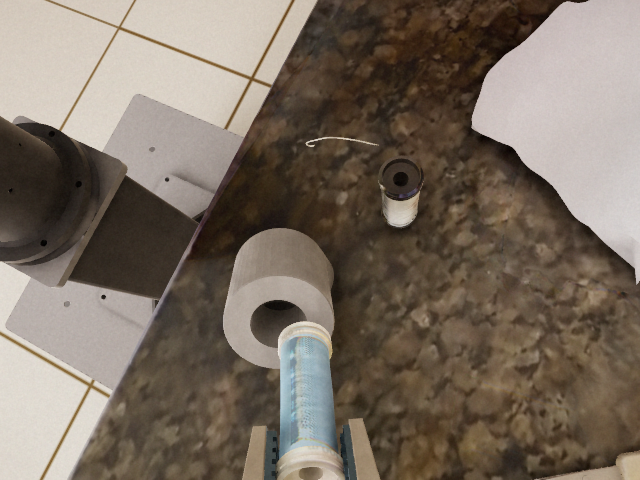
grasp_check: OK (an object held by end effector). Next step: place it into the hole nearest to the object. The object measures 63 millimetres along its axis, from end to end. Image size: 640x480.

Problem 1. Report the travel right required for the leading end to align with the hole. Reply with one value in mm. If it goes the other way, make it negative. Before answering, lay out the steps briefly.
Leading end at (304, 341), hole at (279, 324)
Gap along the axis ≈ 12.2 mm
Pushed straight in, it lands at (303, 323)
Its miss has a component of 24.9 px right
Scale that way ≈ 2.47 px/mm
Offset = 24.9 / 2.47 = 10.1 mm
Answer: -10.1
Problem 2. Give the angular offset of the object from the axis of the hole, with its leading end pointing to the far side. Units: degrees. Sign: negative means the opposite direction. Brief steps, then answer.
If it were straight, the object would be seen about 35° from end-on
It's seen about 41° from end-on
Its back end leans 41 - 35 = 6° to the far side, so its leading end points to the near side
Answer: -6
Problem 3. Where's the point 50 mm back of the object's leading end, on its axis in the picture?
(309, 453)
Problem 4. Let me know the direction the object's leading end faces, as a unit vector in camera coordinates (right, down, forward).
[-0.06, -0.50, 0.86]
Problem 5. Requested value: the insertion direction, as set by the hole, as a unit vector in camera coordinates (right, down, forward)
[-0.05, -0.40, 0.91]
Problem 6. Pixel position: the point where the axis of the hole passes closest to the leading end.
(278, 342)
